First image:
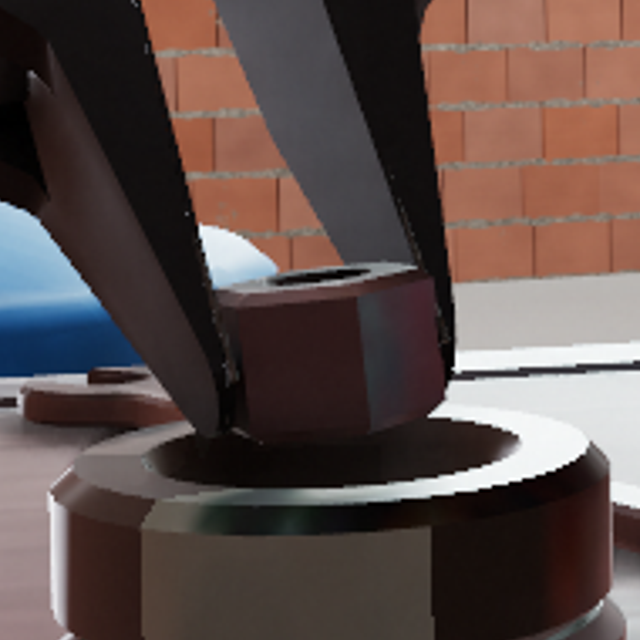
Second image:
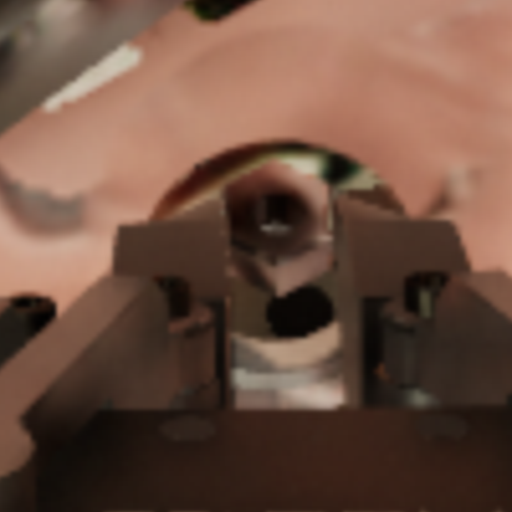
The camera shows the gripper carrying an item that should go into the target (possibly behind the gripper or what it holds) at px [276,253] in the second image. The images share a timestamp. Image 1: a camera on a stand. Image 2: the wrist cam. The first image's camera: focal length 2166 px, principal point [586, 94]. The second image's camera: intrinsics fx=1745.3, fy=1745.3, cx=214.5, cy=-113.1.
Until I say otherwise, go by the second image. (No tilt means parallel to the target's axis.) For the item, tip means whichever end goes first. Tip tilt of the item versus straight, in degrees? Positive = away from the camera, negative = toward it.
+2.6°
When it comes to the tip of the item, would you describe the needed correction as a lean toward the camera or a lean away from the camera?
Toward
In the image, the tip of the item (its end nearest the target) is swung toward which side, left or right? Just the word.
left
